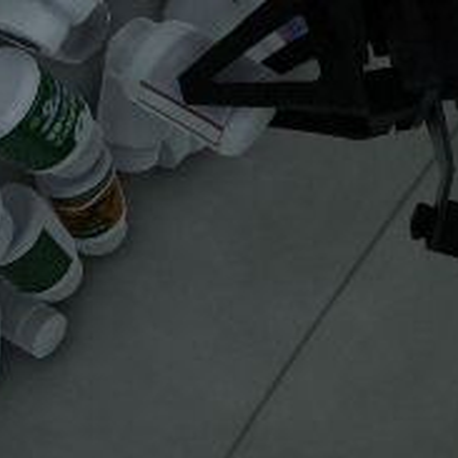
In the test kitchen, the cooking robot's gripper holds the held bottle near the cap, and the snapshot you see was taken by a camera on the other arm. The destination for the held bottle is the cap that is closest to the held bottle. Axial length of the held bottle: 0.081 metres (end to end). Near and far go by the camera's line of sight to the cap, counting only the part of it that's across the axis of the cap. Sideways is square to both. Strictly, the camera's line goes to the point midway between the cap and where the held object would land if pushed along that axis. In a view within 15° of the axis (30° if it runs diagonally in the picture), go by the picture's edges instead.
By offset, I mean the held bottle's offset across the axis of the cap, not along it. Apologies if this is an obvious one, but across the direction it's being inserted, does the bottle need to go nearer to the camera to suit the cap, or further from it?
further

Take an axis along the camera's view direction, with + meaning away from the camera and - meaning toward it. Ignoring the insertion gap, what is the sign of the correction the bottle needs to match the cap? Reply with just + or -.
+

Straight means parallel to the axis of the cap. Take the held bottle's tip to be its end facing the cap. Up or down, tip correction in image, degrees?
Down 7°

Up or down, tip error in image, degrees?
Up 7°

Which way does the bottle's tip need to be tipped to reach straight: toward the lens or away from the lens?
Away from the lens, by 6°.

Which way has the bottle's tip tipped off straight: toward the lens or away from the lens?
Toward the lens, by 6°.
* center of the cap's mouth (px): [84, 30]
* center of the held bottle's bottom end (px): [127, 46]
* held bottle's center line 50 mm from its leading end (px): [206, 88]
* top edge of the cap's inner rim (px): [98, 1]
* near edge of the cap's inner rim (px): [63, 24]
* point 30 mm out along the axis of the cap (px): [126, 44]
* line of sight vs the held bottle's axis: 60°
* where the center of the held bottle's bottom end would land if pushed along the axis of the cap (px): [78, 30]
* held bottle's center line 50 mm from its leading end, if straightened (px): [208, 76]
